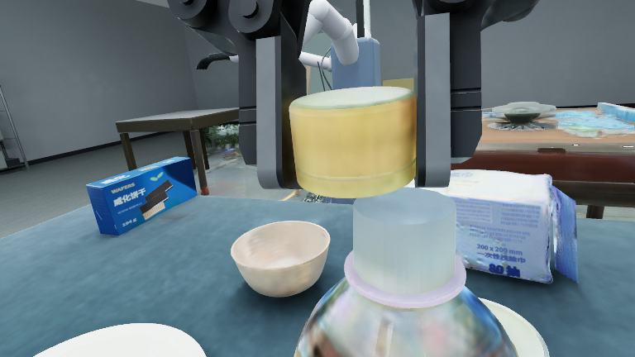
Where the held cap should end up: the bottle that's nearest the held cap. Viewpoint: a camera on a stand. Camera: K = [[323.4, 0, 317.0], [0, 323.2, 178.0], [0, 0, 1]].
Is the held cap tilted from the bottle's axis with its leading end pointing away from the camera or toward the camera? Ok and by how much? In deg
5° away
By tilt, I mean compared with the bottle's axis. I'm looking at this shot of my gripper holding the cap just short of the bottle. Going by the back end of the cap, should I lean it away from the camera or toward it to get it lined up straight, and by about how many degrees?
Away from the camera, 5°
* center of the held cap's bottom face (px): (355, 173)
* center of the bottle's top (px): (402, 203)
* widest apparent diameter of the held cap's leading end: 119 px
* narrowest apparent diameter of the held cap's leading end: 44 px
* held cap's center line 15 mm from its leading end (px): (351, 119)
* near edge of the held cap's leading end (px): (351, 199)
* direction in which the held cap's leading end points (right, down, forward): [0.10, 0.92, 0.37]
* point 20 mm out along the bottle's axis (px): (402, 130)
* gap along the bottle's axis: 9 mm
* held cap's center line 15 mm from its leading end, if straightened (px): (352, 118)
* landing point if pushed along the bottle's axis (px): (356, 203)
